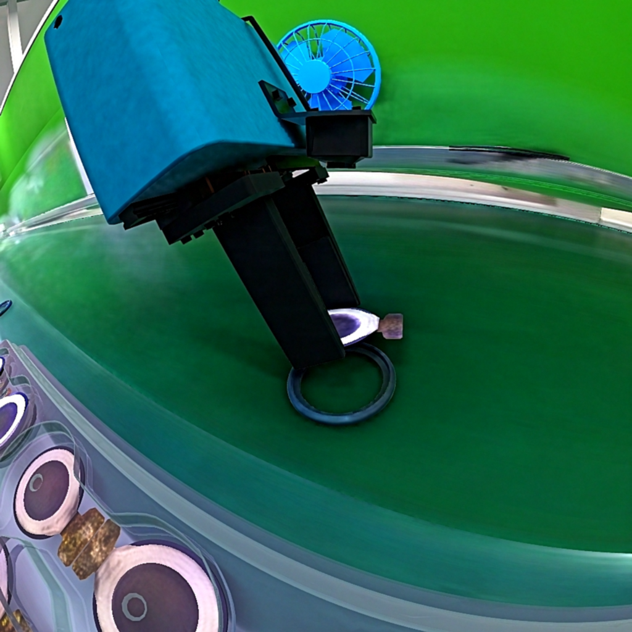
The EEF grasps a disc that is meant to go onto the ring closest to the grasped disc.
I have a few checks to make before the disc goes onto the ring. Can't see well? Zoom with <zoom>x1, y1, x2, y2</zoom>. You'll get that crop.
<zoom>270, 220, 500, 450</zoom>
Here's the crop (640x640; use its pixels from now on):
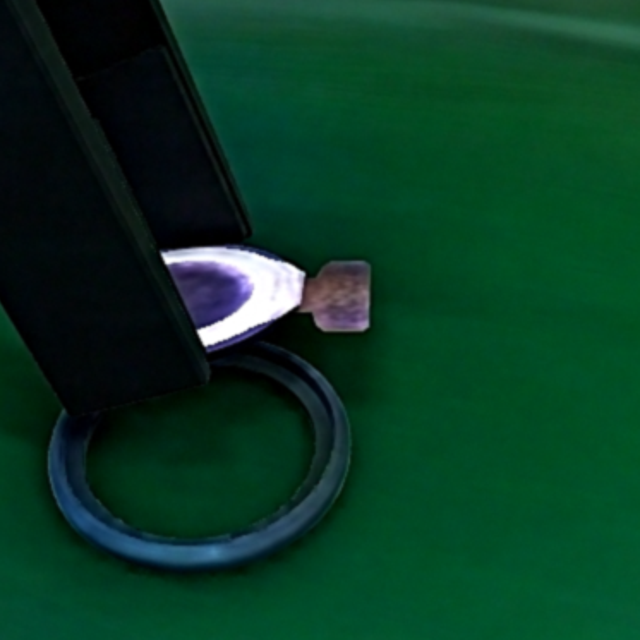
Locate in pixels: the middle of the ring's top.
(196, 431)
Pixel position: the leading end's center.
(213, 307)
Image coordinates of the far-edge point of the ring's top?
(185, 332)
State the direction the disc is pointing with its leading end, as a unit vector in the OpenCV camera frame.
[0.19, 0.90, 0.40]
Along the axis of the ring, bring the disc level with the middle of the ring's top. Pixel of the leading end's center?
(217, 339)
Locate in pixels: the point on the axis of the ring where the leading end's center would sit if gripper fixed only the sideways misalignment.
(191, 400)
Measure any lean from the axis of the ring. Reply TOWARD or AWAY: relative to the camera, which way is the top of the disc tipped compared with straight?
AWAY
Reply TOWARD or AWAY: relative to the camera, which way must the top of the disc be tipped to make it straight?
TOWARD
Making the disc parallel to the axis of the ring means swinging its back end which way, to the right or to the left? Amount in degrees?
Right, 2.2 deg
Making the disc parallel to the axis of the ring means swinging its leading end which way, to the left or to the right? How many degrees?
Left, 2.2 deg
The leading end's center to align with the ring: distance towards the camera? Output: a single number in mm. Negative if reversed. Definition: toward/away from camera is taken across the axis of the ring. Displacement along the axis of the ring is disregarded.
21.8
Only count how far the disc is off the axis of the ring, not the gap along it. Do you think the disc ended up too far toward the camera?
No
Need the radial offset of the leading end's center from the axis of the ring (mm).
22.5 mm
